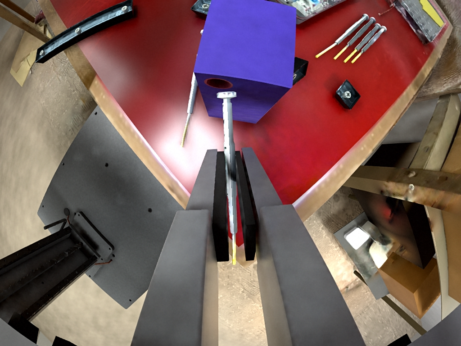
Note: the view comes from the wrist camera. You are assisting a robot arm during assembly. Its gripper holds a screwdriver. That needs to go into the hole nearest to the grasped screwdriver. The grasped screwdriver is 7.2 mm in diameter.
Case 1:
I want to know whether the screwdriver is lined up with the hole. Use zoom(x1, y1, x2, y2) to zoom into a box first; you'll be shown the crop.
zoom(180, 70, 300, 190)
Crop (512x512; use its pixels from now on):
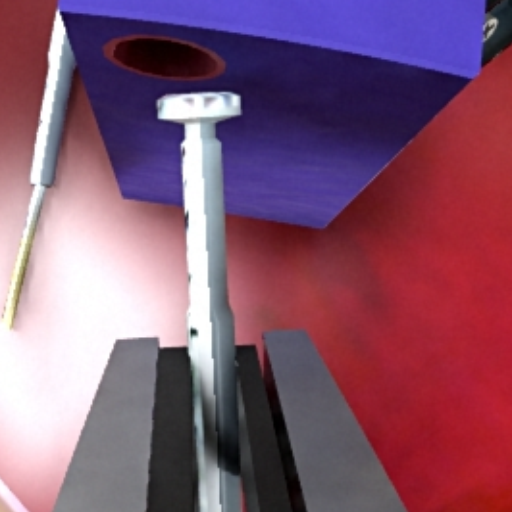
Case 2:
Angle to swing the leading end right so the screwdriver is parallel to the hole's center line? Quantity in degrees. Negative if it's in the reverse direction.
12
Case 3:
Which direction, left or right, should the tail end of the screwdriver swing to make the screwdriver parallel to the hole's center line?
Left
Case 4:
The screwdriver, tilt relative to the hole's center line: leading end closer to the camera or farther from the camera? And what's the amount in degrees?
18 degrees closer
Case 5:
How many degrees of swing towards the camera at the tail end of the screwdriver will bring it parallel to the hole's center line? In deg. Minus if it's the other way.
18
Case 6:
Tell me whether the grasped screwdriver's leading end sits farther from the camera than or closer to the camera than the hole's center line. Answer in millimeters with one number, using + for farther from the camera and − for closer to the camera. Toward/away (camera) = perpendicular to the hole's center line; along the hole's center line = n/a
0.0
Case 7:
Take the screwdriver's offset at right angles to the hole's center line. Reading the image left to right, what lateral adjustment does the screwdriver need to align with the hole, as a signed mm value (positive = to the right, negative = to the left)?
-3.4 mm
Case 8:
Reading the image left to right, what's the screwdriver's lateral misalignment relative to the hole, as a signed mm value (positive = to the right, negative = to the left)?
+3.4 mm
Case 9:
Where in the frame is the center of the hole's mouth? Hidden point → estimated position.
x=164, y=59
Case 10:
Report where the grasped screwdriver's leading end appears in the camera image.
x=198, y=93
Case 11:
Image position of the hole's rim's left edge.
x=111, y=51
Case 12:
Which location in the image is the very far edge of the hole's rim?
x=162, y=76
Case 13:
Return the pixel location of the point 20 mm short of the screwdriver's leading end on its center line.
x=209, y=316
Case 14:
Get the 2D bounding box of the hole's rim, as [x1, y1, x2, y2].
[112, 38, 216, 77]
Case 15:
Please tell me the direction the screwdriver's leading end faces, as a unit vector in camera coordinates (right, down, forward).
[-0.04, -0.92, -0.39]
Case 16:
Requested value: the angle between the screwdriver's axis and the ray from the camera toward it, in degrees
90
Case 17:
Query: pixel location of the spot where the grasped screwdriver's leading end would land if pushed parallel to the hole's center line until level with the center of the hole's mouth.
x=202, y=65
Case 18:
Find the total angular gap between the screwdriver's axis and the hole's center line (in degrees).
22
